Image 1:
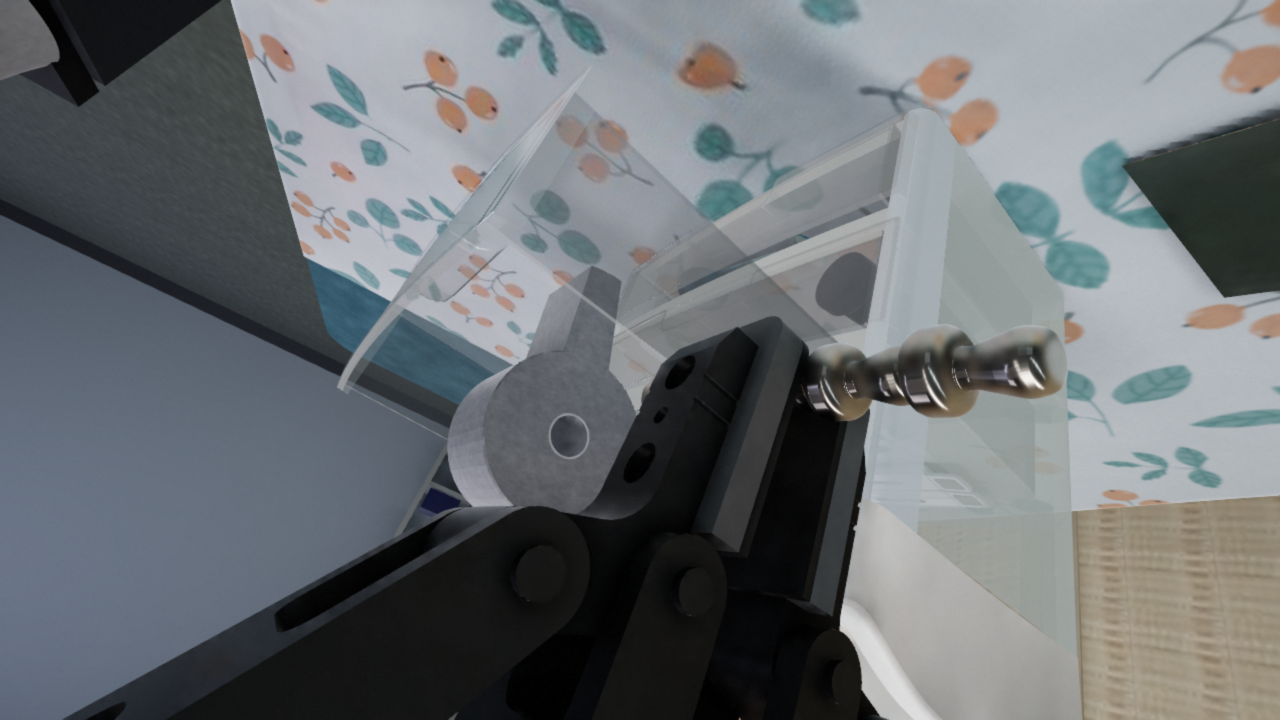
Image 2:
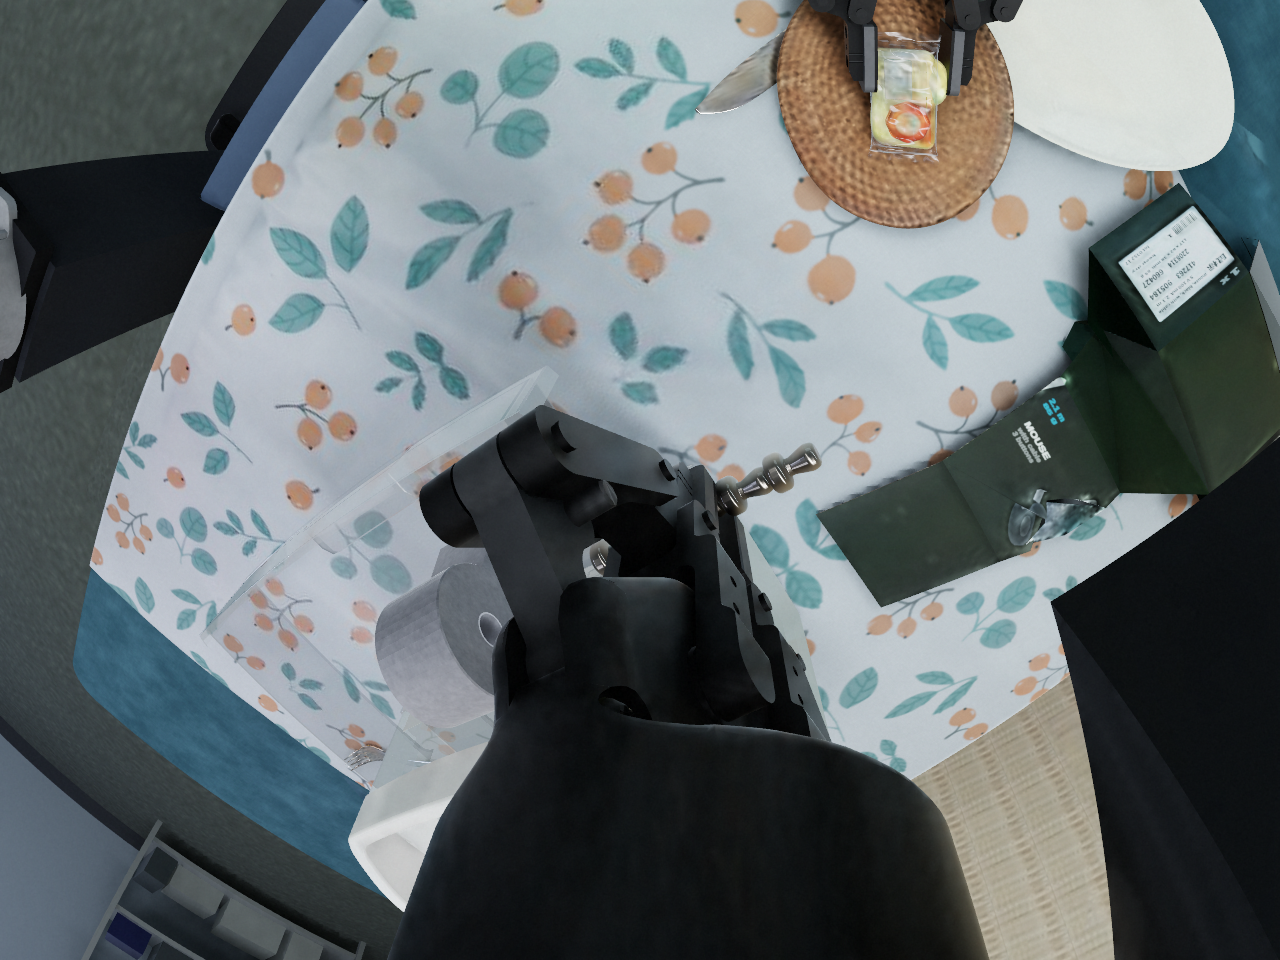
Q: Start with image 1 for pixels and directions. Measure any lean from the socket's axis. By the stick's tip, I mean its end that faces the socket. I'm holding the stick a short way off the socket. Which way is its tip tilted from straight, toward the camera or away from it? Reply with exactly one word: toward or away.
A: away

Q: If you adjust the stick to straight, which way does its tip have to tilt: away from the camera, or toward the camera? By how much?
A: Toward the camera, 5 degrees

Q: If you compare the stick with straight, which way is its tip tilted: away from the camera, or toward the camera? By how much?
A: Away from the camera, 5 degrees

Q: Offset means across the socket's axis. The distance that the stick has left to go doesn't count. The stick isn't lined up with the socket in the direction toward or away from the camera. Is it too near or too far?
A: Too near

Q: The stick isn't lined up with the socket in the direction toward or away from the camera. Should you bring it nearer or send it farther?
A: Farther

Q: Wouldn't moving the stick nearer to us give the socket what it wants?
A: No

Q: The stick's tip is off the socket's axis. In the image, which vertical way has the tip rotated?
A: Up

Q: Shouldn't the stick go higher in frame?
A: No
